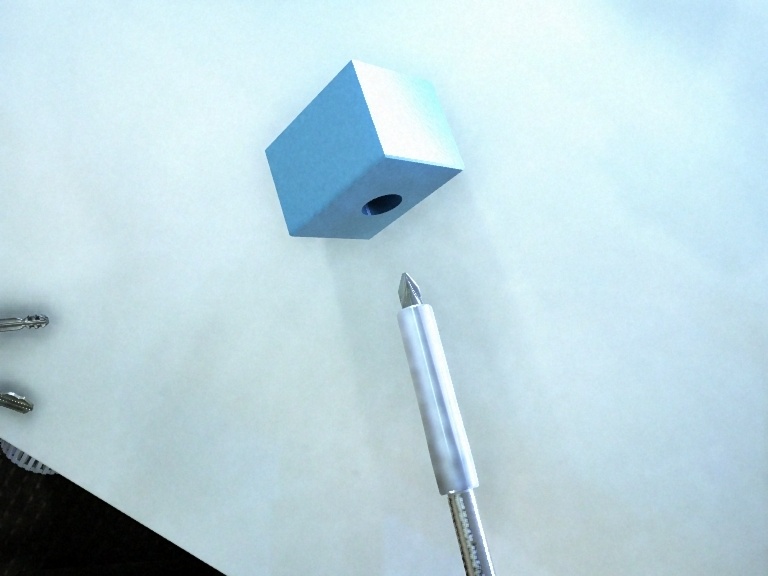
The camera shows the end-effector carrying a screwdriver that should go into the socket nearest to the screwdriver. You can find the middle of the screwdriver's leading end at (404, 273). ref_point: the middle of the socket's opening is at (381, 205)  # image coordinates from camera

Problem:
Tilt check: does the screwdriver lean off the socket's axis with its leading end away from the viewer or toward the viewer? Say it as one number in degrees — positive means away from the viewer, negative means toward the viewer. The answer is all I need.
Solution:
2

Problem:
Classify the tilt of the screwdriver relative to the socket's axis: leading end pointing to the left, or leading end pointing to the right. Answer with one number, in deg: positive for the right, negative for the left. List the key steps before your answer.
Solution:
Leading end at (404, 273)
50 mm back along its center line: (450, 452)
If it were straight, that would be at (463, 448)
The difference has a component of 14.3 px to the left
At about 3.9 px/mm, that's 14.3 / 3.9 = 3.7 mm
Its tail end leans asin(3.7 / 50) = 4° that way, so its leading end points to the right
=> 4

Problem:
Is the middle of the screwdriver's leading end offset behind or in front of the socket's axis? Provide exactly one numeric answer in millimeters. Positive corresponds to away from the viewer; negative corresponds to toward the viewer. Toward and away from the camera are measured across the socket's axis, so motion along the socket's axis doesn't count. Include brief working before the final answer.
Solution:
Leading end at (404, 273), socket at (381, 205)
Gap along the axis ≈ 22.3 mm
Pushed straight in, it lands at (380, 202)
Its miss has a component of 2.9 px toward the viewer
Scale that way ≈ 1.36 px/mm
Offset = 2.9 / 1.36 = 2.1 mm
=> -2.1

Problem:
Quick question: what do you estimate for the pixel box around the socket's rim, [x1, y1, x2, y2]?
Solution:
[361, 194, 402, 215]

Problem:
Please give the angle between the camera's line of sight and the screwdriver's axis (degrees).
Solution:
71

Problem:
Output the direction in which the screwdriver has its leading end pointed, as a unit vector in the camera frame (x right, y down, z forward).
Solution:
[-0.22, -0.92, 0.31]

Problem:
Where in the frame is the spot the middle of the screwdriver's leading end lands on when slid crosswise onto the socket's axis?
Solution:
(405, 274)

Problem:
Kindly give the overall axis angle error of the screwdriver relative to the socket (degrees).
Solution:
5
